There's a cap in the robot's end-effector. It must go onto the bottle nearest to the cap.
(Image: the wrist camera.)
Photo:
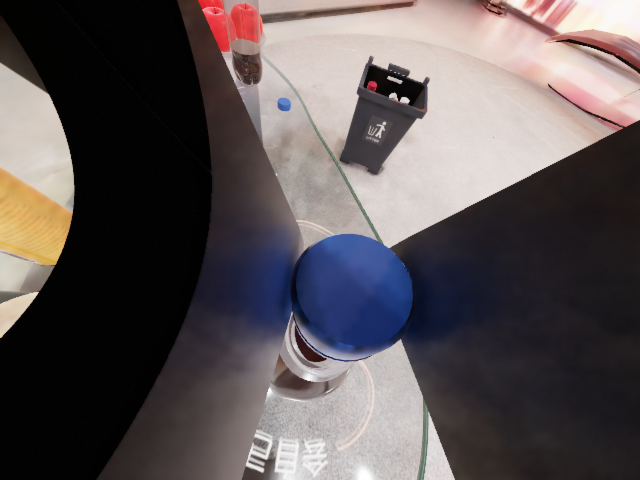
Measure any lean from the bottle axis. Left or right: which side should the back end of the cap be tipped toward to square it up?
Right

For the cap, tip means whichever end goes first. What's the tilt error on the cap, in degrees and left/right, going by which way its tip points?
7° right

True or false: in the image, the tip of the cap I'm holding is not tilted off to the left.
True

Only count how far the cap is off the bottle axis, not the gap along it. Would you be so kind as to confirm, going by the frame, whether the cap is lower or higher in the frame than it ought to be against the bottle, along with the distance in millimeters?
Higher, 6.6 mm

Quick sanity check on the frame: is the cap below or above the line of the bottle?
Above

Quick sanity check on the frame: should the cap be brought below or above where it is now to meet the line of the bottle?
Below

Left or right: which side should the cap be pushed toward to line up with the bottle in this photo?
left

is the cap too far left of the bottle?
no

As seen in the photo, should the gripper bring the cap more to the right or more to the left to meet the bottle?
It should bring it more to the left.

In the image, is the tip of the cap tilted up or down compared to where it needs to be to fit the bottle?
down

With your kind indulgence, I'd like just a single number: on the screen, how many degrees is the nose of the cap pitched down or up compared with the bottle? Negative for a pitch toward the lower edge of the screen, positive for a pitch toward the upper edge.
-6°
